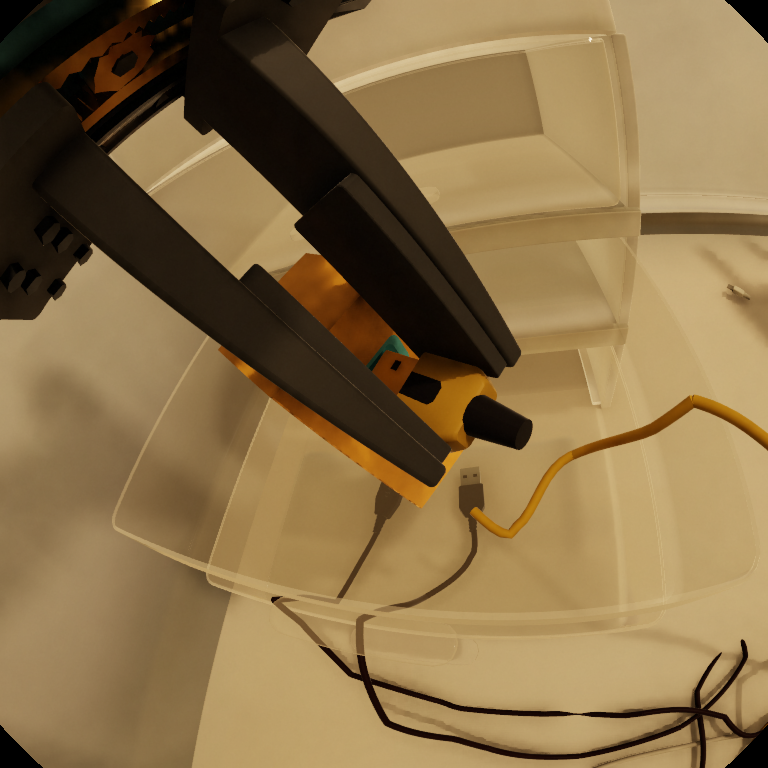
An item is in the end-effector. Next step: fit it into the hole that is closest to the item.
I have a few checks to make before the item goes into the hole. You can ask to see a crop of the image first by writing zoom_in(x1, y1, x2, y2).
zoom_in(290, 220, 650, 580)
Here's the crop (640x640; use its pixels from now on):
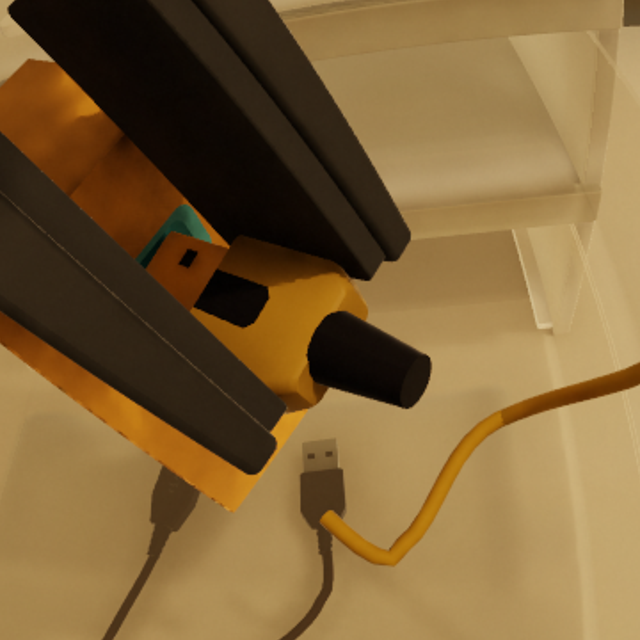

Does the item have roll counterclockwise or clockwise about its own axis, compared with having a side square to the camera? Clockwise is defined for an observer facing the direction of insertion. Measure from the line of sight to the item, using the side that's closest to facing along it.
clockwise

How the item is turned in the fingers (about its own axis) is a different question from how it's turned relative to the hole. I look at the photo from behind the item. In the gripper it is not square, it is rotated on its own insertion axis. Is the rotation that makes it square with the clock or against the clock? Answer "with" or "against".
with

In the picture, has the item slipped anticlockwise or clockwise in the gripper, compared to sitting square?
anticlockwise
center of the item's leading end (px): (156, 276)

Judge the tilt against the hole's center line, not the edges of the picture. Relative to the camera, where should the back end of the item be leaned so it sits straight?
Away from the camera

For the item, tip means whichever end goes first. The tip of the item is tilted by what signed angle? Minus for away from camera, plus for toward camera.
-9°

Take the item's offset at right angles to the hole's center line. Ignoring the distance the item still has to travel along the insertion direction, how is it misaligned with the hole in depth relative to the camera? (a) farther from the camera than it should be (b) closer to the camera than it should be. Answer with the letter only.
b

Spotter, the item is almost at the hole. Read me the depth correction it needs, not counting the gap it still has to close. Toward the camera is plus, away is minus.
-3 mm
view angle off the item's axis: 40°

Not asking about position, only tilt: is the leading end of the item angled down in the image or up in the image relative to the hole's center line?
down
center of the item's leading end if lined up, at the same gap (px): (166, 290)
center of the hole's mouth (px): (153, 284)
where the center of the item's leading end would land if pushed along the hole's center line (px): (143, 269)

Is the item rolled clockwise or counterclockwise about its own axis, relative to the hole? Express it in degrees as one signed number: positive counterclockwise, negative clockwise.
+7

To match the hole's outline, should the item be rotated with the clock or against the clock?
with
